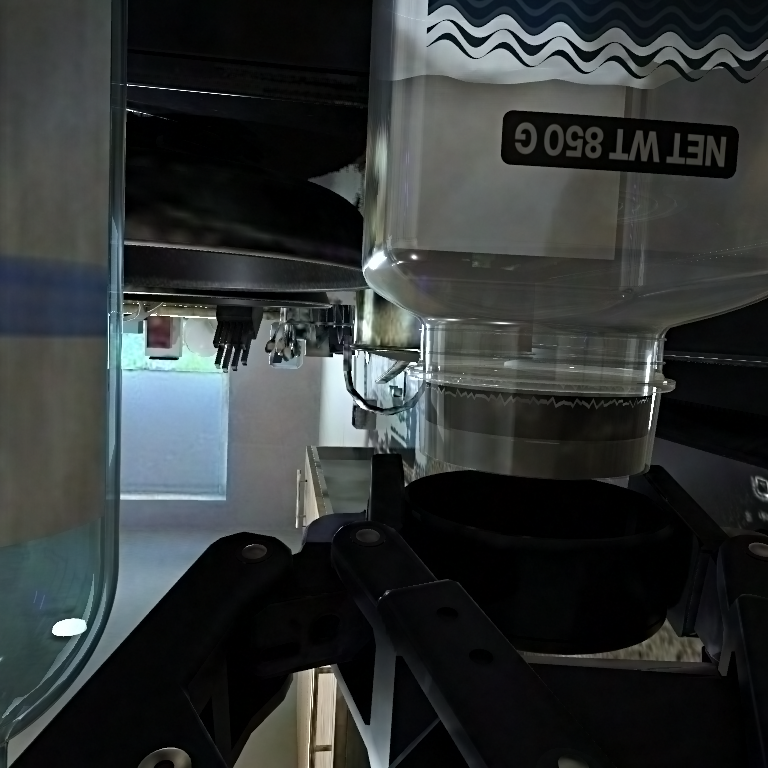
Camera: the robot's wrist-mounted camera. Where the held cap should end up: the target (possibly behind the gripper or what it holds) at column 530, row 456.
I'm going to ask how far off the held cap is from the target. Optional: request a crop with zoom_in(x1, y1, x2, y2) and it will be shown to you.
zoom_in(310, 320, 740, 750)
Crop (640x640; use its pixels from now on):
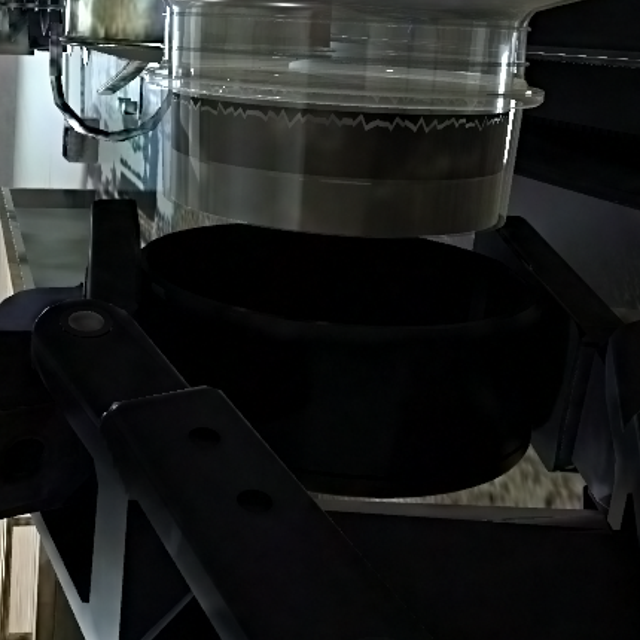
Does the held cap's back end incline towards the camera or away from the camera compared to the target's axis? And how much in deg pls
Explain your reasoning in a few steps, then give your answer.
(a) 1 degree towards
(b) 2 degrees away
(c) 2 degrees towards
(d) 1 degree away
Leading end at (330, 266)
20 mm back along its center line: (322, 404)
If it were straight, that would be at (322, 405)
The difference has a component of 1.4 px away from the camera
At about 2.54 px/mm, that's 1.4 / 2.54 = 0.6 mm
Its back end leans asin(0.6 / 20) = 2° that way, so its leading end points towards the camera
Final answer: b
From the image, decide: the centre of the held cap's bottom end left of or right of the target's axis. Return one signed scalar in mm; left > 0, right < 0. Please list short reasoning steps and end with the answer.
Leading end at (330, 266), target at (328, 202)
Gap along the axis ≈ 7.6 mm
Pushed straight on, it lands at (333, 212)
Its miss has a component of 5.8 px right
Scale that way ≈ 7.19 px/mm
Offset = 5.8 / 7.19 = 0.8 mm
Final answer: -0.8
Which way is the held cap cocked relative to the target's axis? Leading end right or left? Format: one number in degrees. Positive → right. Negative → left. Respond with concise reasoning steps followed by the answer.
Leading end at (330, 266)
20 mm back along its center line: (322, 404)
If it were straight, that would be at (322, 405)
The difference has a component of 0.1 px right
At about 7.28 px/mm, that's 0.1 / 7.28 = 0.0 mm
Its back end leans asin(0.0 / 20) = 0° that way
Final answer: 0
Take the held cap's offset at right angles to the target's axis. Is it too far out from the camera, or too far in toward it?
Too far in toward the camera, 7.8 mm.
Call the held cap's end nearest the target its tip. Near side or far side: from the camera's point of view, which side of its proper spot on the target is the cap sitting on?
Near side
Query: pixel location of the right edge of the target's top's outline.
(505, 216)
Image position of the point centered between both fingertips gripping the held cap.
(299, 249)
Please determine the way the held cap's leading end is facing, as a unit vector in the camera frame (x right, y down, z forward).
[0.04, -0.99, -0.10]
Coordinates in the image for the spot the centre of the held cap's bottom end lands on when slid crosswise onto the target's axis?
(325, 253)
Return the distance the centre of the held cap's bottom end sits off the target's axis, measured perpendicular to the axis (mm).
7.8 mm
